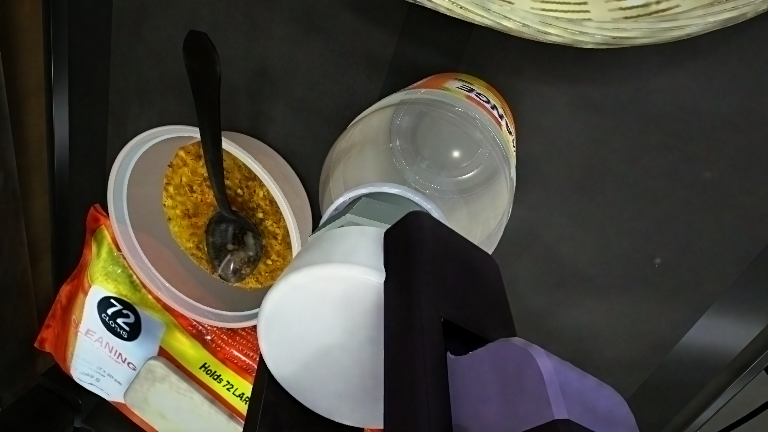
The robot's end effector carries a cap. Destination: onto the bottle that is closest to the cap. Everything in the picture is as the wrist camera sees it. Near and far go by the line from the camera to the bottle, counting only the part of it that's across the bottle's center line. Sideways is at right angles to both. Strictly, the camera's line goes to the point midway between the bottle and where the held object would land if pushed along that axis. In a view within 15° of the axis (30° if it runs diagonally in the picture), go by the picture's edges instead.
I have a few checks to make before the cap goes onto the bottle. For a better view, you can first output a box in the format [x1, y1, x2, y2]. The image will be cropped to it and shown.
[230, 132, 530, 432]
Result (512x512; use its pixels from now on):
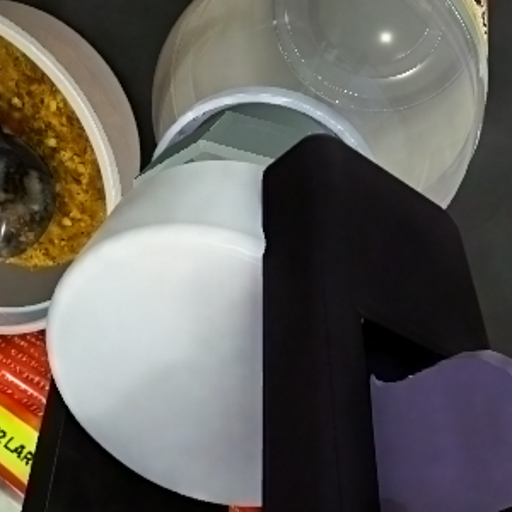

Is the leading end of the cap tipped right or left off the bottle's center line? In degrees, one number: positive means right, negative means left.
-3

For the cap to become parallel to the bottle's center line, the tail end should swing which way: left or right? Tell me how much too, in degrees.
left, 3 deg

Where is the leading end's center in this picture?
(240, 296)

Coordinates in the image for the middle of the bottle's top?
(227, 248)

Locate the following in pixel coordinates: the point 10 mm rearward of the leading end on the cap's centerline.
(214, 356)

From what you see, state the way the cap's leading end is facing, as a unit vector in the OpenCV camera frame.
[0.23, -0.41, 0.88]

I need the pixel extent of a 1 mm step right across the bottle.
8.1

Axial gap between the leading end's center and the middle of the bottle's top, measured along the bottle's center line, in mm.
9.3 mm

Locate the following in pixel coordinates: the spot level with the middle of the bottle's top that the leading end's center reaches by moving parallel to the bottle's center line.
(263, 254)

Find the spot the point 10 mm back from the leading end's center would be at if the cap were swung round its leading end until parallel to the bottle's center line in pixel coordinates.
(210, 352)
